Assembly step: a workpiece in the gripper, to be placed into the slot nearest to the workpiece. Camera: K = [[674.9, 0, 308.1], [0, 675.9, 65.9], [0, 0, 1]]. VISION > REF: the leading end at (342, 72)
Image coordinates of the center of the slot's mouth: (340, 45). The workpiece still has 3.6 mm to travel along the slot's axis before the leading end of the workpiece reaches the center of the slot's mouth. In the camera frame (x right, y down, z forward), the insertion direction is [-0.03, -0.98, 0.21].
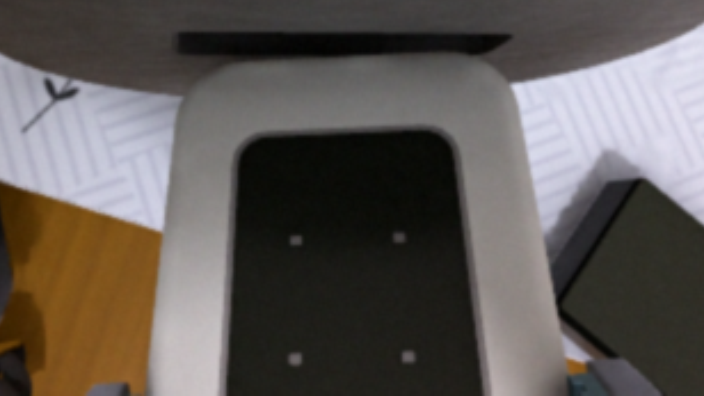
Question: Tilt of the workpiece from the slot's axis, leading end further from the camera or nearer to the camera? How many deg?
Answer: 19° further

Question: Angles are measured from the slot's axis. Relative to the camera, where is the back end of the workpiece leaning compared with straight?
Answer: Toward the camera

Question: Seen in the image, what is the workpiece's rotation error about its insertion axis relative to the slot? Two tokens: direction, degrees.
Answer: anticlockwise 11

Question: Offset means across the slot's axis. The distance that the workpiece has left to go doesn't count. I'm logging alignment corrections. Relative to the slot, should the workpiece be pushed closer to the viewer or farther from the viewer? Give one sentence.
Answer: It should be pushed closer to the viewer.

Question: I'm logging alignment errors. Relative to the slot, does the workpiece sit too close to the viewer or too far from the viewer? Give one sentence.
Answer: It sits too far from the viewer.

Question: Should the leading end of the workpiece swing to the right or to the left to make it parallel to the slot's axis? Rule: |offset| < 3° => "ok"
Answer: ok
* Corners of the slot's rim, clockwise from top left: (166, 31), (519, 33), (484, 56), (174, 55)
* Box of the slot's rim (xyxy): [166, 31, 519, 56]
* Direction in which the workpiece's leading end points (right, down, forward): [0.00, -0.85, 0.52]
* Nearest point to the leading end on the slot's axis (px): (341, 65)
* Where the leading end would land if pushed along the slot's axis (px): (342, 52)
